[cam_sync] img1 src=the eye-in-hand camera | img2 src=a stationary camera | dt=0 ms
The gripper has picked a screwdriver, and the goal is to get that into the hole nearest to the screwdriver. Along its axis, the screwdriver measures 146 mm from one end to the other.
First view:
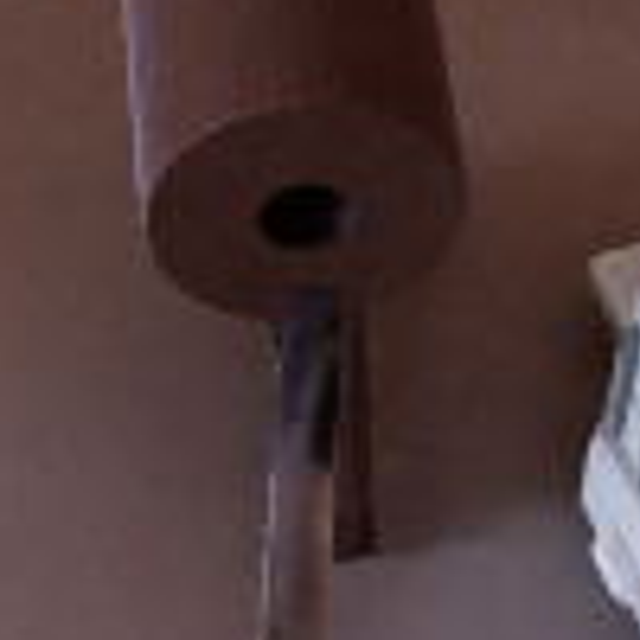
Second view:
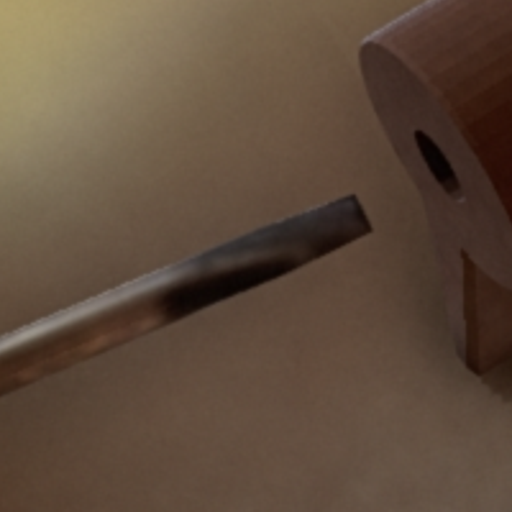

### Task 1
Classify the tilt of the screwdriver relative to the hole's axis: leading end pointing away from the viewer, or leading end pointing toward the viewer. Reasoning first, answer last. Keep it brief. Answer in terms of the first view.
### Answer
If it were straight, the screwdriver would be seen about 49° from end-on
It's seen about 46° from end-on
Its back end leans 49 - 46 = 3° toward the viewer, so its leading end points away from the viewer
Answer: away
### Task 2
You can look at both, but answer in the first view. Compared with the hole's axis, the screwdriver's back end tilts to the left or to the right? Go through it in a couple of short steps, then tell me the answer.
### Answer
Leading end at (316, 289)
30 mm back along its center line: (296, 584)
If it were straight, that would be at (355, 595)
The difference has a component of 56.8 px to the left
At about 13.61 px/mm, that's 56.8 / 13.61 = 4.2 mm
Its back end leans asin(4.2 / 30) = 8° that way, so its leading end points to the right
Answer: left
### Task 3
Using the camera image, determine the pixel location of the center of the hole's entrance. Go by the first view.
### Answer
(305, 217)
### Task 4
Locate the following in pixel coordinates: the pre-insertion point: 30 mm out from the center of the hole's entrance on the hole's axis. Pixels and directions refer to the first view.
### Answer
(343, 509)
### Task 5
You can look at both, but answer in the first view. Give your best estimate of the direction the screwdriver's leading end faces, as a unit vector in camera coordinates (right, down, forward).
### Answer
[0.11, -0.69, 0.71]
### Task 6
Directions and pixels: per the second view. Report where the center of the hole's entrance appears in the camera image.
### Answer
(439, 166)
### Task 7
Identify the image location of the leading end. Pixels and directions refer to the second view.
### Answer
(363, 212)
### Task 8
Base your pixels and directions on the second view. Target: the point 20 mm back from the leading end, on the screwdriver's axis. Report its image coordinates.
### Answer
(158, 299)
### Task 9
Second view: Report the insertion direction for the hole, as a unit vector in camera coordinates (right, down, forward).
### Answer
[0.85, -0.50, 0.17]
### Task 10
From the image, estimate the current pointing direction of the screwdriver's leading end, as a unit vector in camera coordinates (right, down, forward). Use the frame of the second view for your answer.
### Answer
[0.92, -0.37, 0.14]
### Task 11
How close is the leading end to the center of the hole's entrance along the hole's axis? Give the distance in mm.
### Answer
8.2 mm
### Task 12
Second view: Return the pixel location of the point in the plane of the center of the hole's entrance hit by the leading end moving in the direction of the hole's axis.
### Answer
(439, 164)
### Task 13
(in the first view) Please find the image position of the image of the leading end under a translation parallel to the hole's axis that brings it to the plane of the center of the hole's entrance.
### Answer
(306, 214)
